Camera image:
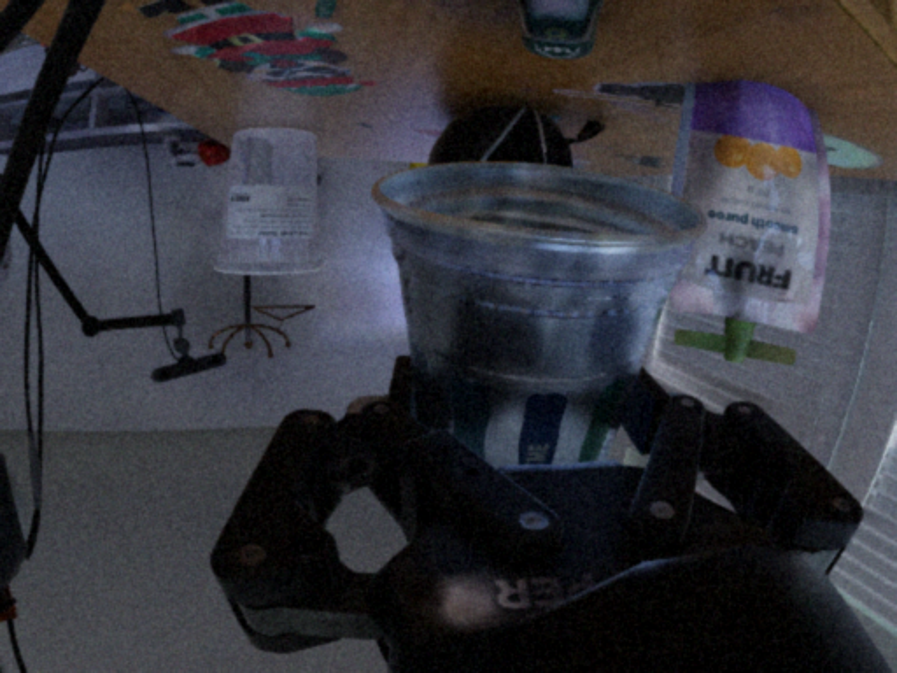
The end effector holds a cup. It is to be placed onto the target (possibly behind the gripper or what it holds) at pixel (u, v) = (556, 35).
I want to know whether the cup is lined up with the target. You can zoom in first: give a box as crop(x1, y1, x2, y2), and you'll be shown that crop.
crop(270, 0, 780, 510)
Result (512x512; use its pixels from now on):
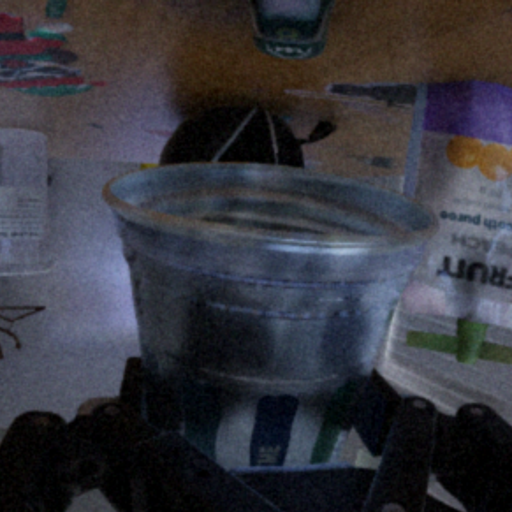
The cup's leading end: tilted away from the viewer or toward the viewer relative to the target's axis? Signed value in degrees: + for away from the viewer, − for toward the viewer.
-16
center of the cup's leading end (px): (272, 185)
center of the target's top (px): (287, 35)
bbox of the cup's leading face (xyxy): [103, 160, 440, 237]
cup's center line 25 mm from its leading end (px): (265, 265)
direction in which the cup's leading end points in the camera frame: [0.02, -0.86, -0.51]
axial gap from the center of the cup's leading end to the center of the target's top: 47.4 mm
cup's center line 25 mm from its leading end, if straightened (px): (264, 270)
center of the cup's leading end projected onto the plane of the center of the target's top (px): (281, 34)
